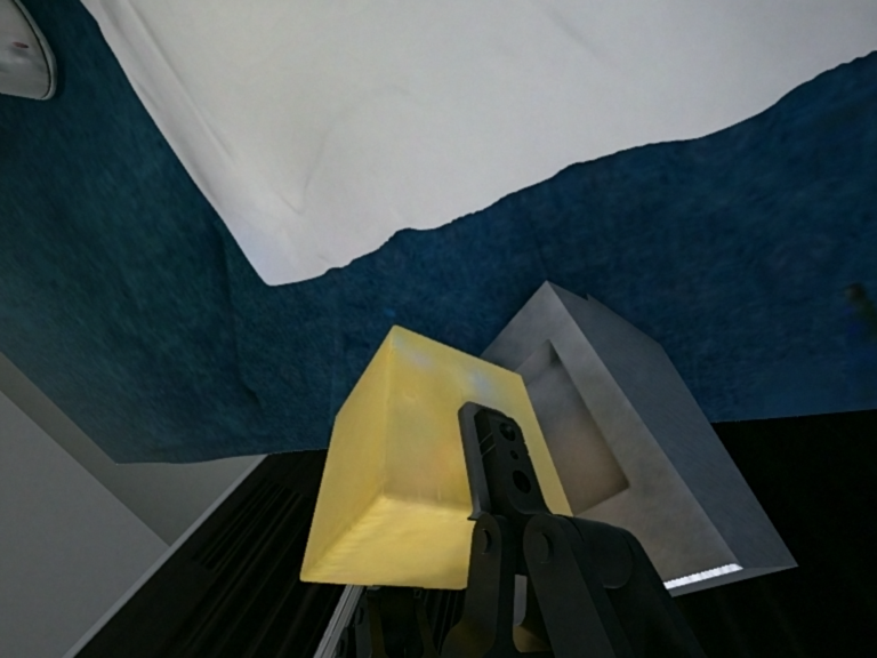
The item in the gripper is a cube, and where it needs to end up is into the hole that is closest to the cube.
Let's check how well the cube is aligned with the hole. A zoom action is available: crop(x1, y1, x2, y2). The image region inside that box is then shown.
crop(240, 118, 780, 658)
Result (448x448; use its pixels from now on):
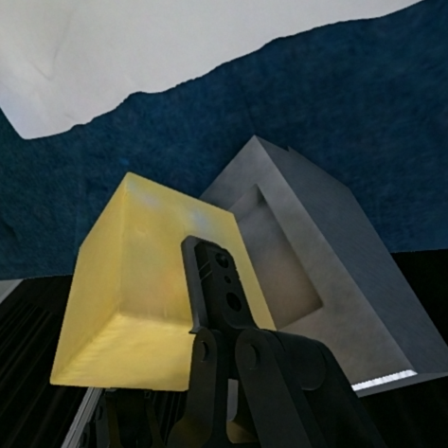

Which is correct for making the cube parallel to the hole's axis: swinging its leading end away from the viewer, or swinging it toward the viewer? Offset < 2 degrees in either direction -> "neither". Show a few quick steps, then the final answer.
If it were straight, the cube would be seen about 51° from end-on
It's seen about 52° from end-on
Its rear end leans 52 - 51 = 1° away from the viewer, so its leading end points toward the viewer
Answer: neither

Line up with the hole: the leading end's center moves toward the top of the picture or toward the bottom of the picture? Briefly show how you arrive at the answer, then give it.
Leading end at (210, 296), hole at (237, 267)
Gap along the axis ≈ 15.8 mm
Pushed straight in, it lands at (232, 299)
Its miss has a component of 32.5 px toward the bottom of the picture
Scale that way ≈ 1.79 px/mm
Offset = 32.5 / 1.79 = 18.2 mm
Answer: Up

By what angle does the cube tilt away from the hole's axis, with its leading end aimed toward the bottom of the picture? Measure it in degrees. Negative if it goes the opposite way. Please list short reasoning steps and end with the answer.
Leading end at (210, 296)
50 mm back along its center line: (131, 277)
If it were straight, that would be at (129, 286)
The difference has a component of 9.0 px toward the top of the picture
At about 2.21 px/mm, that's 9.0 / 2.21 = 4.1 mm
Its rear end leans asin(4.1 / 50) = 5° that way, so its leading end points toward the bottom of the picture
Answer: 5

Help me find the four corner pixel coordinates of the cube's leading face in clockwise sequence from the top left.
(172, 271), (233, 213), (284, 345), (184, 392)

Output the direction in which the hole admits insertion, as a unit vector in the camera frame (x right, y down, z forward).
[0.86, 0.29, 0.41]
